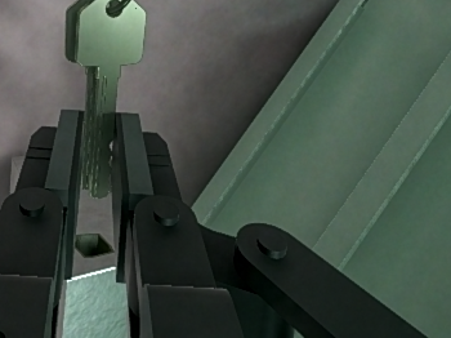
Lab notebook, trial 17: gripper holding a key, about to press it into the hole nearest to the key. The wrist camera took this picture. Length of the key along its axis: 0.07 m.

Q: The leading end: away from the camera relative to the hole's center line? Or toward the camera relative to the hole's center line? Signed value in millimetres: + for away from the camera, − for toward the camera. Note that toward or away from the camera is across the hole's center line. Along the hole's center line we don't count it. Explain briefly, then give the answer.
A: Leading end at [93, 193], hole at [90, 244]
Gap along the axis ≈ 20.0 mm
Pushed straight in, it lands at [88, 255]
Its miss has a component of 11.3 px toward the camera
Scale that way ≈ 2.42 px/mm
Offset = 11.3 / 2.42 = 4.7 mm
Answer: -4.7
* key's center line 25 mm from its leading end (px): [99, 112]
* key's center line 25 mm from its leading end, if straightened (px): [101, 112]
